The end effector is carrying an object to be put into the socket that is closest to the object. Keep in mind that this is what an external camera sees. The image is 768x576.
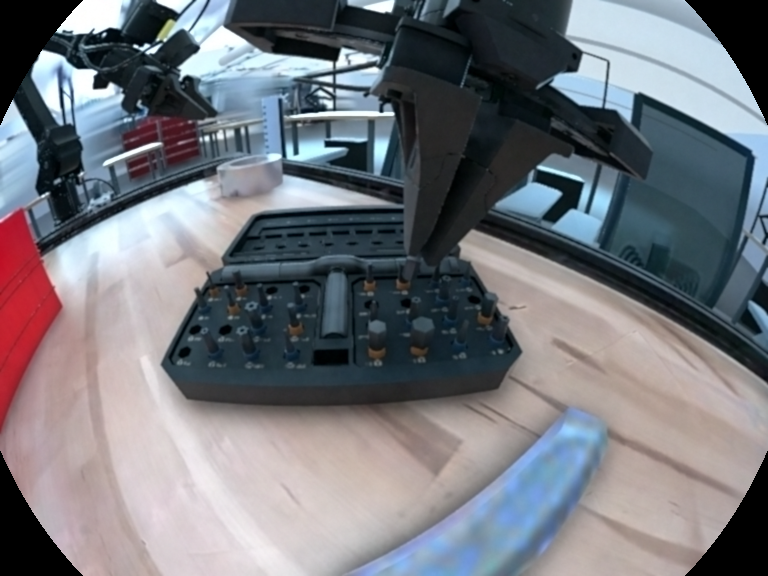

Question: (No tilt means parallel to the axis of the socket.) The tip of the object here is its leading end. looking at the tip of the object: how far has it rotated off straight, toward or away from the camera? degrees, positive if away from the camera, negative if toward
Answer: -16°

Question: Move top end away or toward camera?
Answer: toward

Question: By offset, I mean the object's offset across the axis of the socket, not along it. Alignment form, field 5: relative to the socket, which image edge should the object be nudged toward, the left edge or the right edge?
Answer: Right edge

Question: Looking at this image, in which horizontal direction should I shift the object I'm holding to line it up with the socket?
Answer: To the right.

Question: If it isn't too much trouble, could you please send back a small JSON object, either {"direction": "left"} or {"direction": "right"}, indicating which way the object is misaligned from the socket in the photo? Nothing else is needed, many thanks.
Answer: {"direction": "left"}

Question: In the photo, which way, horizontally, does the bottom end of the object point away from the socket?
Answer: Left

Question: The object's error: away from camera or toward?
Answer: Away from the camera.

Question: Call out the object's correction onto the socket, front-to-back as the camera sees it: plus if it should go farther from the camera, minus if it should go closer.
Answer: -1.8 mm

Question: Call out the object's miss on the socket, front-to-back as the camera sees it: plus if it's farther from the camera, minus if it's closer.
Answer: +1.8 mm
